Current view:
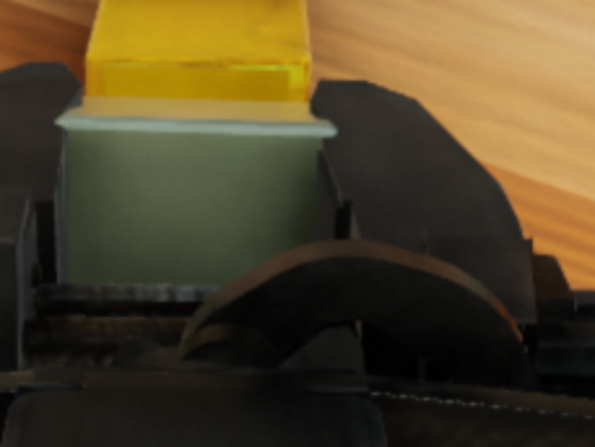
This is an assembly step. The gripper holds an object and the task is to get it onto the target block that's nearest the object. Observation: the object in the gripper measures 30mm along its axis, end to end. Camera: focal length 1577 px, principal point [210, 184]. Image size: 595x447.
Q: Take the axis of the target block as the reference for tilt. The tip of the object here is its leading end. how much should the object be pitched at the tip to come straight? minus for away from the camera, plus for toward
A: +18.3°

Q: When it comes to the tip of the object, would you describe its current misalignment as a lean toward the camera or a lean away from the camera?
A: Away

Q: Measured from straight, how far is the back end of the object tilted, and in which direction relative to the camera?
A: 18.3°, toward the camera
